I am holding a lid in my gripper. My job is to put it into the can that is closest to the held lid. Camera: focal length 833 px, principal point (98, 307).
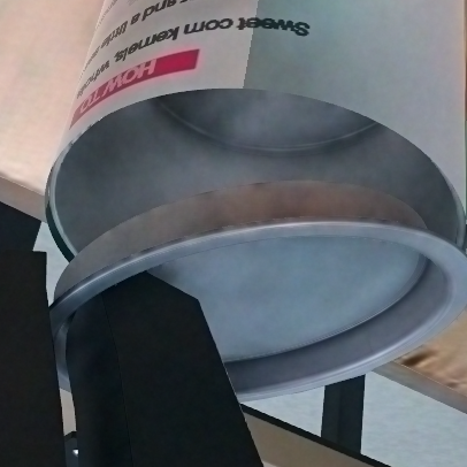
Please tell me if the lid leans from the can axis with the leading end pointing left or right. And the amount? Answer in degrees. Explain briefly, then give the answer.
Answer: Leading end at (235, 284)
10 mm back along its center line: (245, 344)
If it were straight, that would be at (226, 339)
The difference has a component of 20.0 px right
At about 6.82 px/mm, that's 20.0 / 6.82 = 2.9 mm
Its back end leans asin(2.9 / 10) = 17° that way, so its leading end points left
Answer: 17° left
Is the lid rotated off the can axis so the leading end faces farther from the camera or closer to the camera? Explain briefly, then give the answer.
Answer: If it were straight, the lid would be seen about 57° from end-on
It's seen about 65° from end-on
Its back end leans 65 - 57 = 8° farther from the camera, so its leading end points closer to the camera
Answer: closer
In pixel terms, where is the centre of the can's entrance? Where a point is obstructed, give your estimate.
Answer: (245, 233)
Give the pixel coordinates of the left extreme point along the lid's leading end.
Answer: (50, 306)
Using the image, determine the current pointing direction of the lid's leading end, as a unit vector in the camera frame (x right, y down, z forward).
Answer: [-0.09, -0.90, 0.42]
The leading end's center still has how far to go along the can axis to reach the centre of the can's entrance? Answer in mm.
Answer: 9.9 mm
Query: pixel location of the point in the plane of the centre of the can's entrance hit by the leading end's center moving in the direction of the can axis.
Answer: (243, 233)
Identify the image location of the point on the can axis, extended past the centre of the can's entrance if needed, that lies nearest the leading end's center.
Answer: (237, 284)
